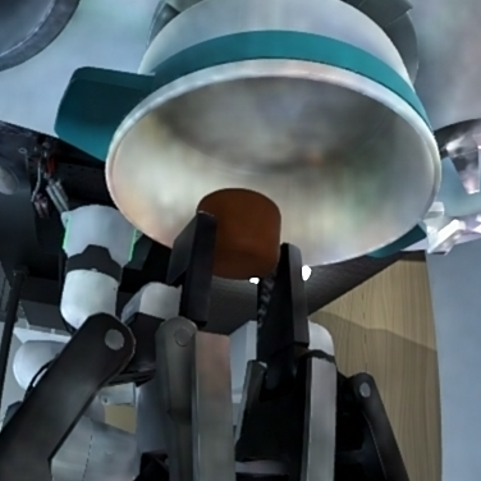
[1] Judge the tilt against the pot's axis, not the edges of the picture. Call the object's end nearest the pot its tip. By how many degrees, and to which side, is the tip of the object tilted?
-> 3° to the right
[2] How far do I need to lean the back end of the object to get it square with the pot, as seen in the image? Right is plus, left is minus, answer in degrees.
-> 3°
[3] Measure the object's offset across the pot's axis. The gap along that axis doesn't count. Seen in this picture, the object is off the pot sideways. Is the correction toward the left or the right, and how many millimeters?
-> Toward the right, 12.4 mm
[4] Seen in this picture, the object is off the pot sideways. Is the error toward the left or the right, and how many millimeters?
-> Toward the left, 12.4 mm
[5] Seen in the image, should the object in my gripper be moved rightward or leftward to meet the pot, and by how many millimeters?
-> Rightward, 12.4 mm
